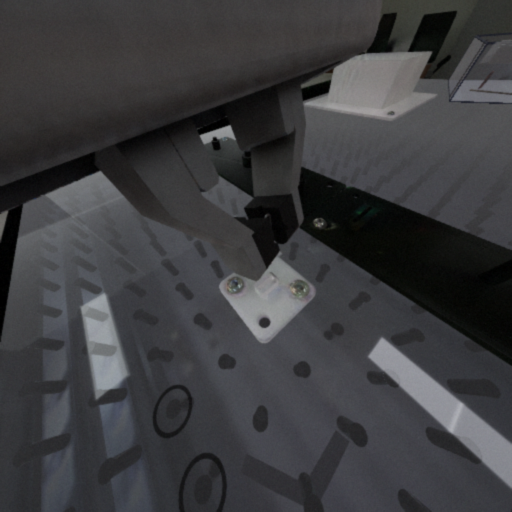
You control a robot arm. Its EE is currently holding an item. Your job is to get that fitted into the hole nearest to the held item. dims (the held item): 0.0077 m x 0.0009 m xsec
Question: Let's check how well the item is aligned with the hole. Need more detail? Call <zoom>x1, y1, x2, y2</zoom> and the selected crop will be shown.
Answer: <zoom>210, 230, 310, 330</zoom>
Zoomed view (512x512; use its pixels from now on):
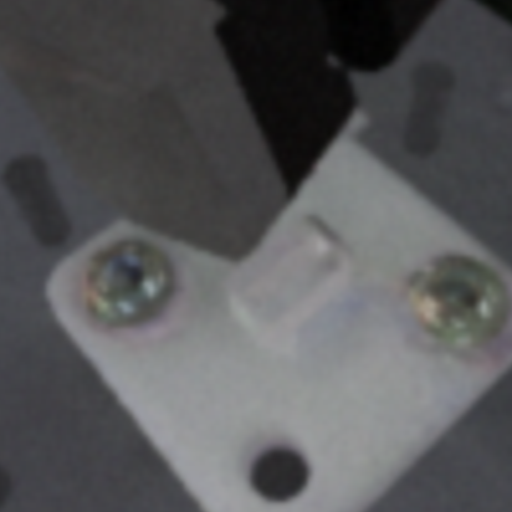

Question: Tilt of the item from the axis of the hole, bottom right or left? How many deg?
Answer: Unclear from this view: somewhere between 22.0 degrees left and 12.0 degrees right. I'd look again from closer, or from another side.

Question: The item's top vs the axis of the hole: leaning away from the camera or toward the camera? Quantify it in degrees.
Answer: Unclear from this view: probably between 16.0 degrees toward and 18.0 degrees away. A closer look or another angle would help.

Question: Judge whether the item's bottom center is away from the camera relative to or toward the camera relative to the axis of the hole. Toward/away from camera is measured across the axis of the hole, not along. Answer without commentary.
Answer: away

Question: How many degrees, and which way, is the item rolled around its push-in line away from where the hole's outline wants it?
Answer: 22.3° counterclockwise.

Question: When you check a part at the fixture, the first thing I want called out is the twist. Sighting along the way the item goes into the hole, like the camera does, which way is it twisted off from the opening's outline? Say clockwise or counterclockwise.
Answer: counterclockwise
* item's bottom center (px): (295, 191)
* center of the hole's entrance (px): (288, 267)
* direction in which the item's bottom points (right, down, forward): [0.07, 0.60, 0.80]
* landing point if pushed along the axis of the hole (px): (296, 210)
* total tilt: 0.2 degrees
